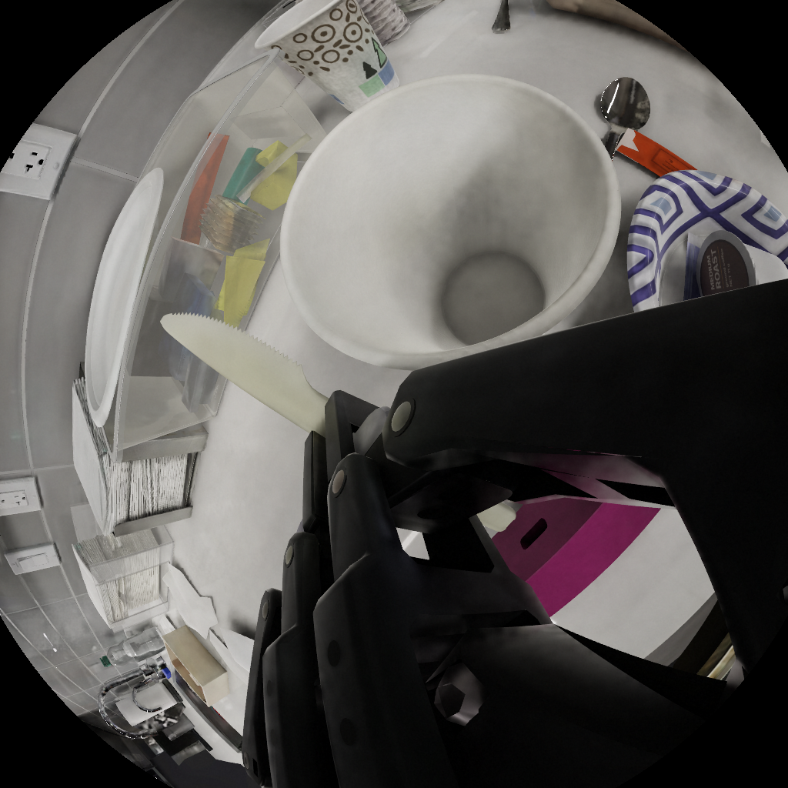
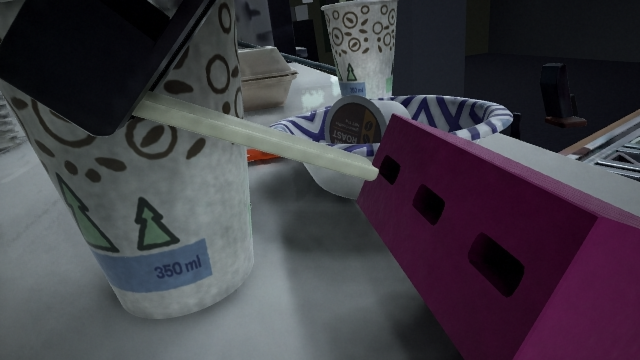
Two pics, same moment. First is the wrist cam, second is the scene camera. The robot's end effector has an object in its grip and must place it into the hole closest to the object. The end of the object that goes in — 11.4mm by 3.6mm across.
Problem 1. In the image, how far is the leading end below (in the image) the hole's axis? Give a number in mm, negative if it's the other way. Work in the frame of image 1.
0.1
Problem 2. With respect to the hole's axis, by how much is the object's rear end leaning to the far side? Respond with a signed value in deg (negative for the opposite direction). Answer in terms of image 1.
1
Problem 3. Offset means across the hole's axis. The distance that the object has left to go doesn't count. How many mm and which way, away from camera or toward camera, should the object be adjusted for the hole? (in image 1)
4.1 mm away from the camera.
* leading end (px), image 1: (509, 522)
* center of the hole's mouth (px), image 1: (533, 533)
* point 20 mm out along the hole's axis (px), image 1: (498, 516)
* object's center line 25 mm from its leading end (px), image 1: (456, 494)
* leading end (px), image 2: (373, 170)
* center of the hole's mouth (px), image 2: (427, 203)
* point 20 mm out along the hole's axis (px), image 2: (359, 183)
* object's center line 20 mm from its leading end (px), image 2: (297, 148)
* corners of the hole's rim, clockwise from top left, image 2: (421, 181), (447, 202), (434, 228), (410, 204)
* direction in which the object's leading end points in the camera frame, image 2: [0.93, 0.26, 0.28]
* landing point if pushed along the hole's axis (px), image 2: (430, 188)
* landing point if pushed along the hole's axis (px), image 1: (539, 537)
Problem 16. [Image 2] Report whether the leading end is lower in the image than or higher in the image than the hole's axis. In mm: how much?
4.1 mm higher
